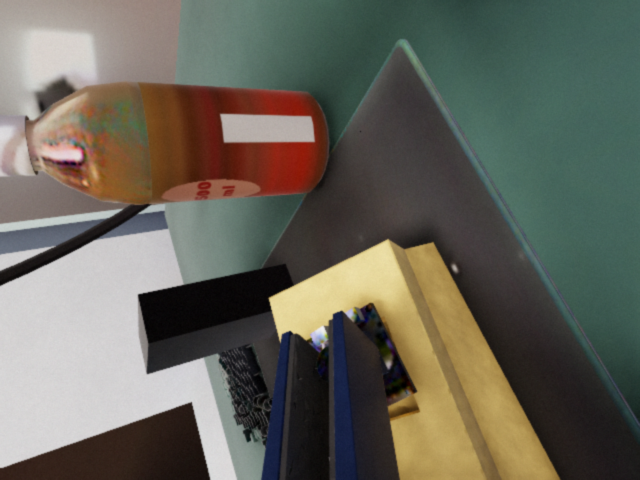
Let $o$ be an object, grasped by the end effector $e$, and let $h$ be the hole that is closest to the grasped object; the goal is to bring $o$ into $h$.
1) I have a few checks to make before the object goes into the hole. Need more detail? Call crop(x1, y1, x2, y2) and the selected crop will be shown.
crop(260, 220, 500, 460)
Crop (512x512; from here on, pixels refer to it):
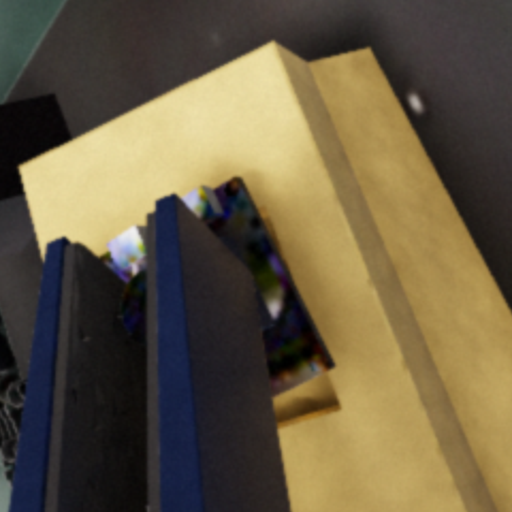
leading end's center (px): (203, 311)
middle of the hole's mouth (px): (213, 333)
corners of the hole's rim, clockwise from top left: (104, 269), (264, 203), (341, 409), (161, 464)
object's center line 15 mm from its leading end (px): (169, 315)
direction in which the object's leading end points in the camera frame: [0.48, 0.23, 0.85]
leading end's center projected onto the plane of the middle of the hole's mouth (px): (212, 310)
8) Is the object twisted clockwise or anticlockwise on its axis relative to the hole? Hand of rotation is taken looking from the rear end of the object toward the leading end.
anticlockwise
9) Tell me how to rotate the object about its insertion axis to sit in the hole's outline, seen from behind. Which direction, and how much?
Clockwise, 7 degrees
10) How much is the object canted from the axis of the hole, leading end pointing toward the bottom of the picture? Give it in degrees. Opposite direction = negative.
+1
